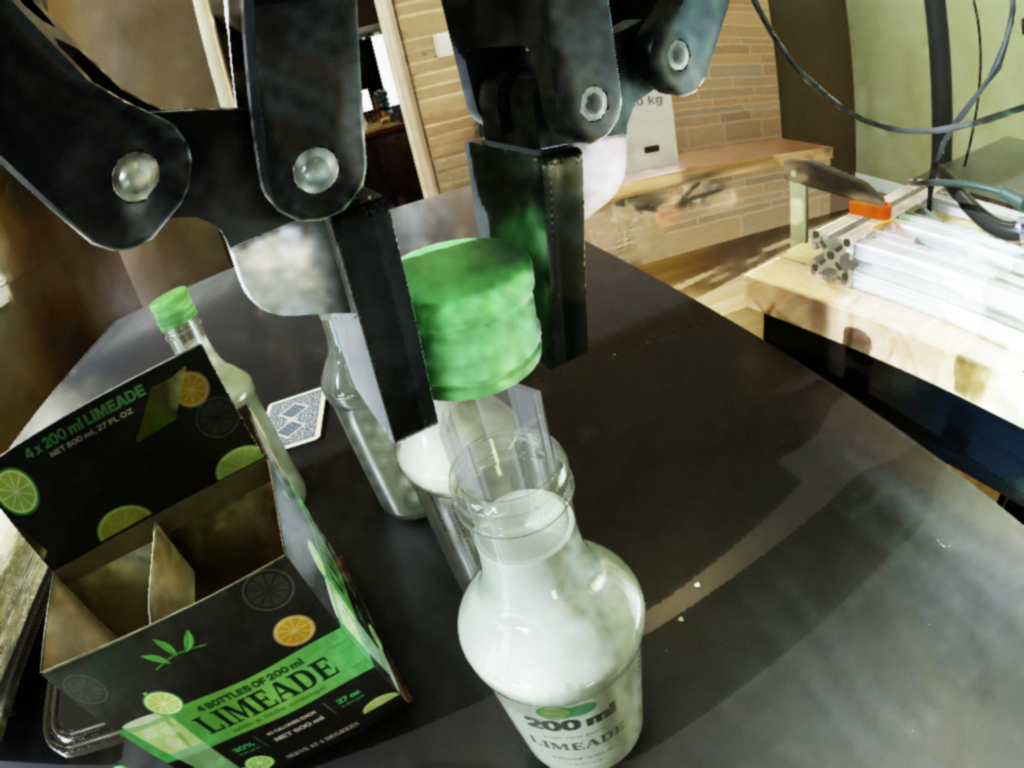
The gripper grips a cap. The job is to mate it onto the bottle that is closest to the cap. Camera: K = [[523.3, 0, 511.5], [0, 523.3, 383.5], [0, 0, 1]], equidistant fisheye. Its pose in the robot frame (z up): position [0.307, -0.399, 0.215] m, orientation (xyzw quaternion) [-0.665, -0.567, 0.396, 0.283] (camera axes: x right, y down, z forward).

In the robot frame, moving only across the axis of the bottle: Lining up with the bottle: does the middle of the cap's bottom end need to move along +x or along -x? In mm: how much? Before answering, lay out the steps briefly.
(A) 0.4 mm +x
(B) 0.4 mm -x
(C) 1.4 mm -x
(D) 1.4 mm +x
Move right ≈ 0.9 mm, along [-0.15, 0.99, 0.00]
Move to the far side ≈ -1.6 mm, along [-0.99, -0.15, 0.00]
x: 0.9 × -0.15 + -1.6 × -0.99 = 1.4 mm
Final answer: D
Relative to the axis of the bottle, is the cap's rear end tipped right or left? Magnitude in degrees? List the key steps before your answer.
Lower end at (469, 357)
10 mm back along its center line: (459, 306)
If it were straight, that would be at (454, 305)
The difference has a component of 3.9 px right
At about 6.13 px/mm, that's 3.9 / 6.13 = 0.6 mm
Its rear end leans asin(0.6 / 10) = 3° that way, so its lower end points left
Final answer: 3 degrees right
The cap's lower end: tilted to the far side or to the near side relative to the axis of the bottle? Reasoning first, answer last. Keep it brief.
If it were straight, the cap would be seen about 62° from end-on
It's seen about 58° from end-on
Its rear end leans 62 - 58 = 4° to the near side, so its lower end points to the far side
Final answer: Far side
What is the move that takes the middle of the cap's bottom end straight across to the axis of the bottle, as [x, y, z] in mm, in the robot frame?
[1.5, 1.1, 0.0]
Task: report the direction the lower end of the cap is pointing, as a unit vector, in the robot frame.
[-0.06, -0.07, -1.00]
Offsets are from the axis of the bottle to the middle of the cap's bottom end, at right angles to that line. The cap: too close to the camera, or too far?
Too far
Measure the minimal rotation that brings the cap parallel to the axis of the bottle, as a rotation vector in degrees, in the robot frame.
[4, -4, 0]
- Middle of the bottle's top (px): (490, 412)
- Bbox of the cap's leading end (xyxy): [399, 321, 541, 402]
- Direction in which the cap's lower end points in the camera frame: [0.13, 0.80, 0.58]
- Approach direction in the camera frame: [0.21, 0.83, 0.53]
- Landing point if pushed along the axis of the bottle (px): (484, 409)
